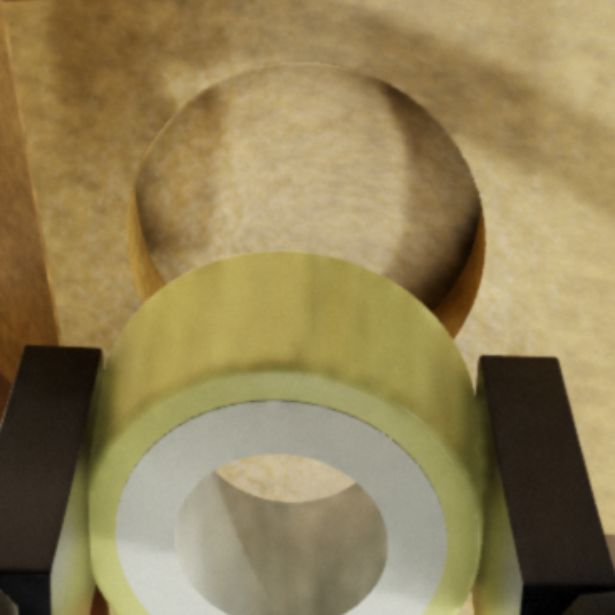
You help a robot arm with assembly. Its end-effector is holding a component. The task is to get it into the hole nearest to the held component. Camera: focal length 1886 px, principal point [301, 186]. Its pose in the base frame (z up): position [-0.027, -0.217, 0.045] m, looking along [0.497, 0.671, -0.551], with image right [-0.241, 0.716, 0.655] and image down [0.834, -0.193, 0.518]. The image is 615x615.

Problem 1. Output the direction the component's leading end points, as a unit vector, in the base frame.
[-0.08, 0.67, -0.73]

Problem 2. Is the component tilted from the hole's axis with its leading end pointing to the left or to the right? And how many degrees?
left, 1°

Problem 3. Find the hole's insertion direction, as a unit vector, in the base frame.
[0.00, 0.70, -0.72]

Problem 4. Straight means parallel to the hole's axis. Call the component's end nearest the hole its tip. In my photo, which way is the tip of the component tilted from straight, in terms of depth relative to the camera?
Toward the camera

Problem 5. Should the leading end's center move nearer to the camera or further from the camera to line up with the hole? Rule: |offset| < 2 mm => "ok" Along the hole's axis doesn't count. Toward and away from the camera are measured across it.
nearer

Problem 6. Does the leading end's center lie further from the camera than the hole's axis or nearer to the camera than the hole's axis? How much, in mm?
further, 2.7 mm

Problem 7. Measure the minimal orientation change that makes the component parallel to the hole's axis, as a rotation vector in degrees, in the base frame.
[1, -3, -3]
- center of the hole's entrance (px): [305, 246]
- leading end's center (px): [288, 419]
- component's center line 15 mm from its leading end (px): [284, 533]
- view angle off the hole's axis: 32°
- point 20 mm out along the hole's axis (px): [300, 355]
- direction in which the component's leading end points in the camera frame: [0.02, -0.58, 0.82]
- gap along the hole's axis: 26.7 mm
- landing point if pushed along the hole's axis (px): [296, 266]
